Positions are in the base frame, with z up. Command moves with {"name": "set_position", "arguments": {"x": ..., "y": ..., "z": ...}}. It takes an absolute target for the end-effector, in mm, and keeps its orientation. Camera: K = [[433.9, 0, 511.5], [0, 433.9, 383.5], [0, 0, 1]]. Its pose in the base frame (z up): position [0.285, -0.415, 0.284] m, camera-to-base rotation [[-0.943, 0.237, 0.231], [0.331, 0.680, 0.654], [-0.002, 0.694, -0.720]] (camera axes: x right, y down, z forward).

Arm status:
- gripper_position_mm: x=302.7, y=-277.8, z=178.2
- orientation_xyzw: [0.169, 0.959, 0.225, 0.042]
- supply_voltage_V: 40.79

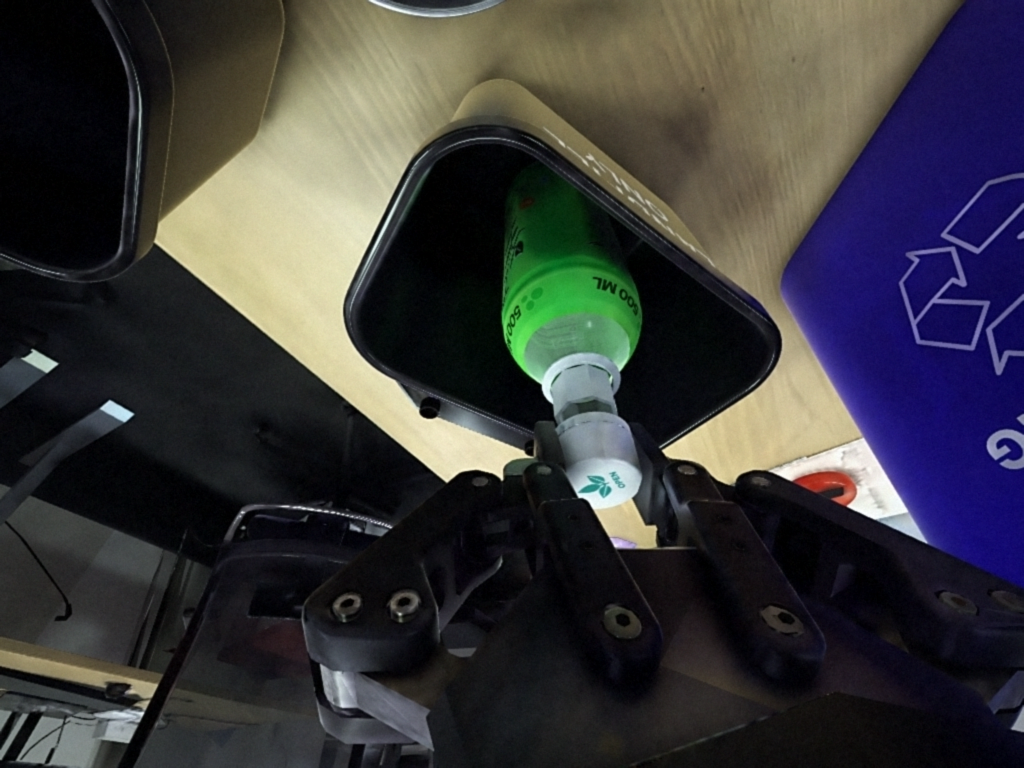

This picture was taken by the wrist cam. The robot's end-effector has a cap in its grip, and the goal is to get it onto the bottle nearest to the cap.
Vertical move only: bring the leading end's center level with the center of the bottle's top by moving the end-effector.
{"name": "set_position", "arguments": {"x": 302.7, "y": -277.8, "z": 170.5}}
